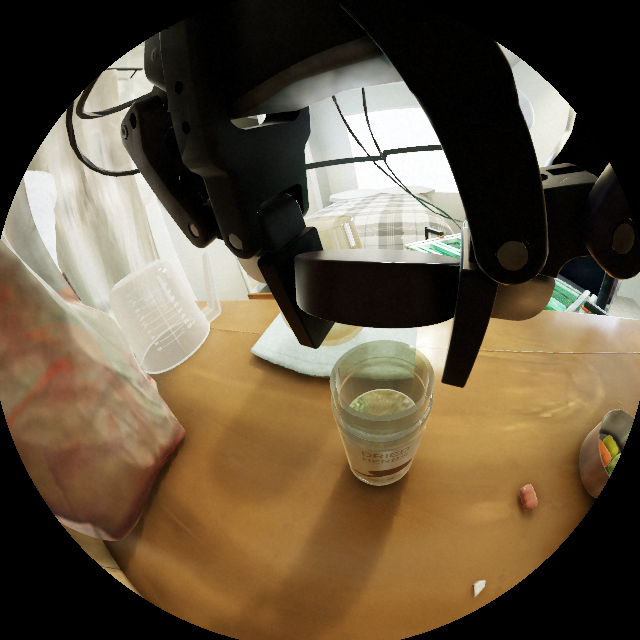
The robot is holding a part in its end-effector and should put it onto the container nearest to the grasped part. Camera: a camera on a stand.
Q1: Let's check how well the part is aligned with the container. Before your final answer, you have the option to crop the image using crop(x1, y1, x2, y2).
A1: crop(240, 220, 490, 470)
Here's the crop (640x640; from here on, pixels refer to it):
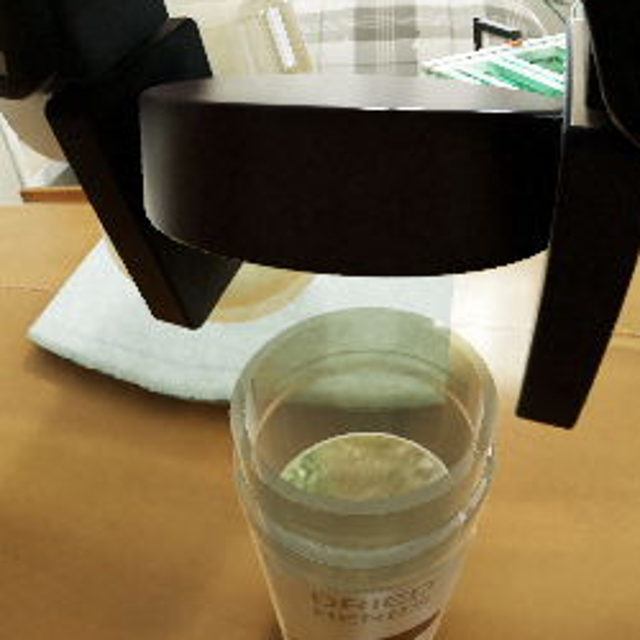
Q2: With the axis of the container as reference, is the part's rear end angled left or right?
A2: right
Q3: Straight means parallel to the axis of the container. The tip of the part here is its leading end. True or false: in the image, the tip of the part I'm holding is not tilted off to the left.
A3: False
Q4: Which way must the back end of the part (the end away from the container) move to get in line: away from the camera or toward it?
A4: Toward it
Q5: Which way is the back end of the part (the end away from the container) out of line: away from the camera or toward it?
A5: Away from the camera
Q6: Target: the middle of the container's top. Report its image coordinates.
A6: [363, 395]
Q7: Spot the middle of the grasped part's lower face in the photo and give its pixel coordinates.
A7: [354, 198]
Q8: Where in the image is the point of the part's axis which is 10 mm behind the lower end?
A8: [356, 104]
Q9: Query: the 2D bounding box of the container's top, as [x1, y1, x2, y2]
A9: [230, 306, 498, 515]
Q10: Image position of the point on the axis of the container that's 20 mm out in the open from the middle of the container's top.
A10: [360, 286]
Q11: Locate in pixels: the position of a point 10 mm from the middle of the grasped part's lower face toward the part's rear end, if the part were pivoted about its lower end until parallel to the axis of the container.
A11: [346, 111]
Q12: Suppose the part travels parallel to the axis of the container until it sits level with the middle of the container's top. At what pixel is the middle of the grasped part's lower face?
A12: [363, 396]
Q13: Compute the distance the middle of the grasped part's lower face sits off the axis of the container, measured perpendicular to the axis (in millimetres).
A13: 0.1
